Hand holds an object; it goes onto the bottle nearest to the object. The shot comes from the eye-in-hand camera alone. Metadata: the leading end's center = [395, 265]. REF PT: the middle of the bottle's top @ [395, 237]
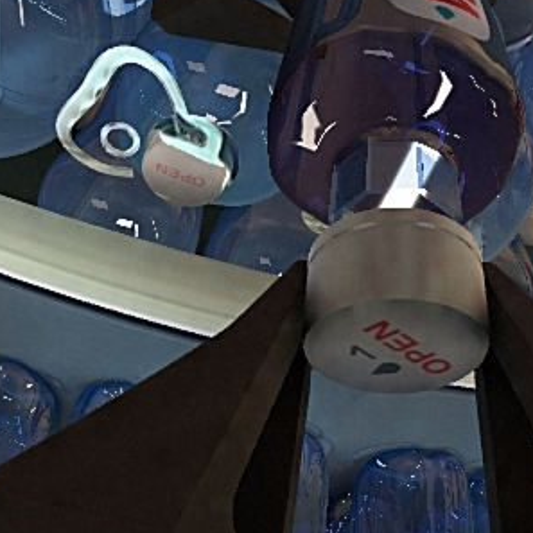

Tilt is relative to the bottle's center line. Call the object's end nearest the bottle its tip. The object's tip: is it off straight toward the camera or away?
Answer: Toward, by 2°.

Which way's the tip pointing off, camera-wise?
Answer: Toward the camera.

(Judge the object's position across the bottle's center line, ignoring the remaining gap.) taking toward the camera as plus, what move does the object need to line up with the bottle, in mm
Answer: +2 mm

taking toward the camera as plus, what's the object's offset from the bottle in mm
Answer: -2 mm
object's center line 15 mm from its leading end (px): [395, 333]
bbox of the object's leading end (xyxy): [308, 205, 480, 315]

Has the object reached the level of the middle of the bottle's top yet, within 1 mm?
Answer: no
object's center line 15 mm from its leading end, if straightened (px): [395, 331]
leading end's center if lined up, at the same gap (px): [395, 258]
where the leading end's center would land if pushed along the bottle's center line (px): [394, 244]
